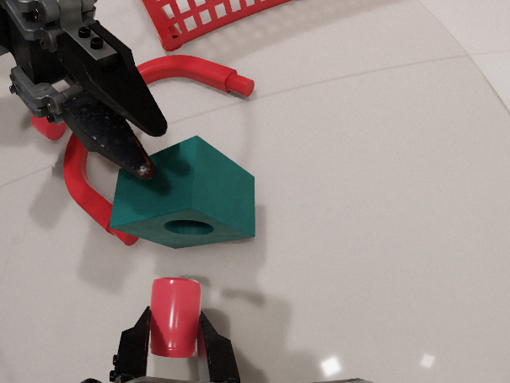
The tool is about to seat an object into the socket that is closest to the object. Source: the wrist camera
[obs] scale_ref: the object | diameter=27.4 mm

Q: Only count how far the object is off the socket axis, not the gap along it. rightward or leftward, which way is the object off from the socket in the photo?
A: leftward
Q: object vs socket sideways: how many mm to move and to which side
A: 4.4 mm, right
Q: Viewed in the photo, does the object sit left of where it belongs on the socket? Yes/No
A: Yes
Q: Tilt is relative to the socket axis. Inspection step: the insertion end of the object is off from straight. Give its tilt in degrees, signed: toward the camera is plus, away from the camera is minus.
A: 3°
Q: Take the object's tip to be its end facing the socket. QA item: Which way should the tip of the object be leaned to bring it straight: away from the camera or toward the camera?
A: The tip should be leaned 3° away from the camera.
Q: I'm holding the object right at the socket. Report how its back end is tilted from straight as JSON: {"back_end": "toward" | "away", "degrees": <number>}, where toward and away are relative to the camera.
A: {"back_end": "away", "degrees": 3}
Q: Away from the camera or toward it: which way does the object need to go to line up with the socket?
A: toward
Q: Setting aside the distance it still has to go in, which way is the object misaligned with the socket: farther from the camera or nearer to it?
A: Farther
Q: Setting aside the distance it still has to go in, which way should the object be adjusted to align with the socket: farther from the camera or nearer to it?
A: Nearer
